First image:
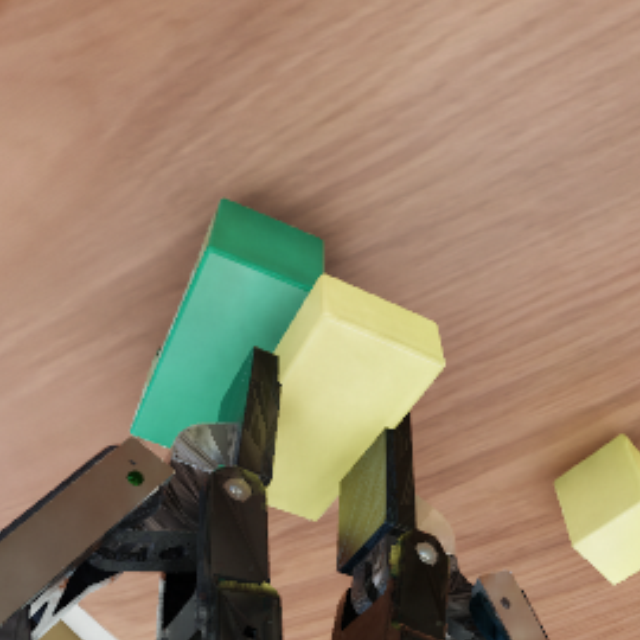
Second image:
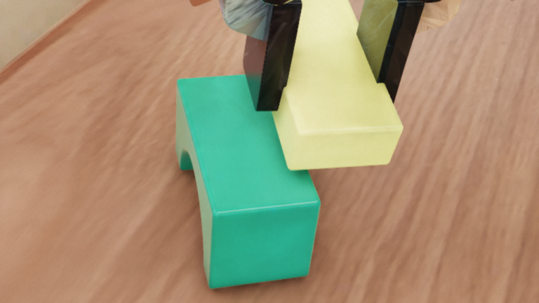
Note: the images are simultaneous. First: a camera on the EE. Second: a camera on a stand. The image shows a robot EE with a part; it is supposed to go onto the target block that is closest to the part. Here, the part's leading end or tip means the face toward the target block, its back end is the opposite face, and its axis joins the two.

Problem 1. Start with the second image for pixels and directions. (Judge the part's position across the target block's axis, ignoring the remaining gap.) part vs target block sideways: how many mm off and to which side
18.7 mm, right
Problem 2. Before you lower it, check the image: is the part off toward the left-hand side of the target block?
No
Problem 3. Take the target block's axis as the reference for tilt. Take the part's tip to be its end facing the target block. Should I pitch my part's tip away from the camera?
No.
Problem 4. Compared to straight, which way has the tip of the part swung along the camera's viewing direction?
Away from the camera
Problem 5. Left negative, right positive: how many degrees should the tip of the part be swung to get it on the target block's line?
3°
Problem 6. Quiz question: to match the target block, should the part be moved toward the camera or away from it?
Toward it
